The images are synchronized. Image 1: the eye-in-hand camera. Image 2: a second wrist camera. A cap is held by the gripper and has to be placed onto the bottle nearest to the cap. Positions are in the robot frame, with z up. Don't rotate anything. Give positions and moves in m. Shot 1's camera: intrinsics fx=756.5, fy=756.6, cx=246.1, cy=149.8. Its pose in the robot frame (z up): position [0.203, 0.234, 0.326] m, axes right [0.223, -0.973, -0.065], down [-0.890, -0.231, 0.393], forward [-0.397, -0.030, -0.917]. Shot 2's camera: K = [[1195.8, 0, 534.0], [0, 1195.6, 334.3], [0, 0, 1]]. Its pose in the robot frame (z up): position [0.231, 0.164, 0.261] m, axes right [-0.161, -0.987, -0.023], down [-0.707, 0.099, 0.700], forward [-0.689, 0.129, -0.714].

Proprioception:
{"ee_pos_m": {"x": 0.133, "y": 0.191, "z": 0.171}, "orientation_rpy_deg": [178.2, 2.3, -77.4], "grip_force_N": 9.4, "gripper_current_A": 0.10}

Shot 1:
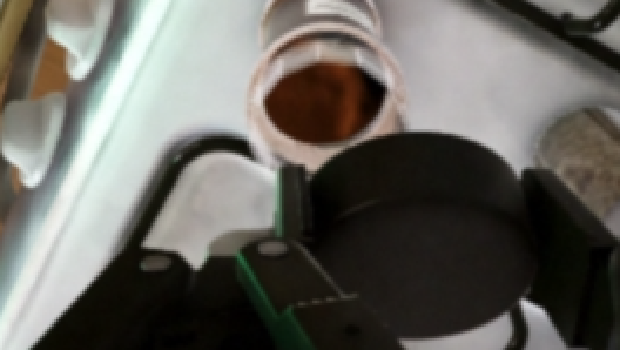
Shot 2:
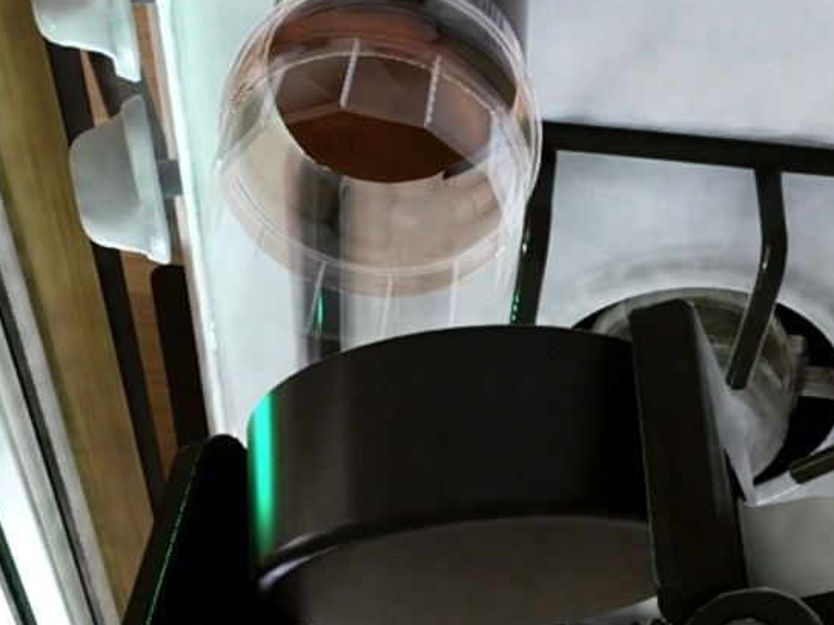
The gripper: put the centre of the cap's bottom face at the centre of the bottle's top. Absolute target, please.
{"x": 0.133, "y": 0.209, "z": 0.134}

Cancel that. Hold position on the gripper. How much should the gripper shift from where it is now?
{"x": 0.000, "y": 0.000, "z": 0.000}
